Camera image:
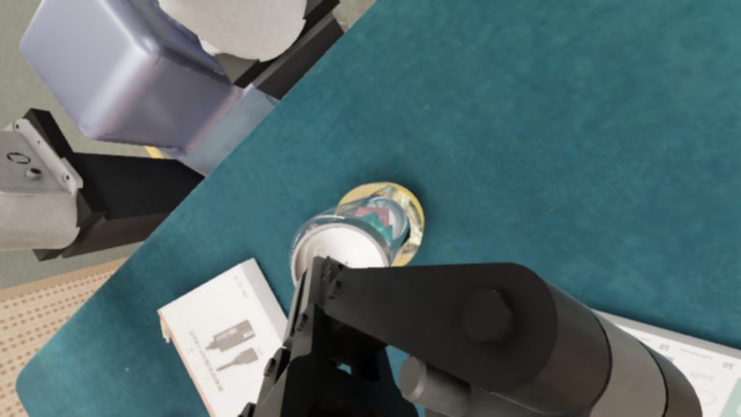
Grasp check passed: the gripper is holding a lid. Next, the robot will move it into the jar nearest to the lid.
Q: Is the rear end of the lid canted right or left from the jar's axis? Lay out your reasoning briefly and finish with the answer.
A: Leading end at (349, 258)
10 mm back along its center line: (345, 264)
If it were straight, that would be at (344, 264)
The difference has a component of 1.0 px right
At about 1.78 px/mm, that's 1.0 / 1.78 = 0.6 mm
Its rear end leans asin(0.6 / 10) = 3° that way, so its leading end points left
Answer: Right
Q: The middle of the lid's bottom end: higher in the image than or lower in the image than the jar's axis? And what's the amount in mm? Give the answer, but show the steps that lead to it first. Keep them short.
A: Leading end at (349, 258), jar at (332, 262)
Gap along the axis ≈ 10.0 mm
Pushed straight in, it lands at (354, 253)
Its miss has a component of 9.9 px up in the image
Scale that way ≈ 1.58 px/mm
Offset = 9.9 / 1.58 = 6.3 mm
Answer: Higher, 6.3 mm
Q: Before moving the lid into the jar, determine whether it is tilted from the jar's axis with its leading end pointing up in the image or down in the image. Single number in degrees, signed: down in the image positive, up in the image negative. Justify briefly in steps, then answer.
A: Leading end at (349, 258)
10 mm back along its center line: (345, 264)
If it were straight, that would be at (344, 264)
The difference has a component of 0.7 px down in the image
At about 1.81 px/mm, that's 0.7 / 1.81 = 0.4 mm
Its rear end leans asin(0.4 / 10) = 2° that way, so its leading end points up in the image
Answer: -2
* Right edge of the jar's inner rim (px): (375, 265)
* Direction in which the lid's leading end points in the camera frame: [0.17, -0.15, 0.97]
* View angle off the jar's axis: 27 deg
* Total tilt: 4 deg
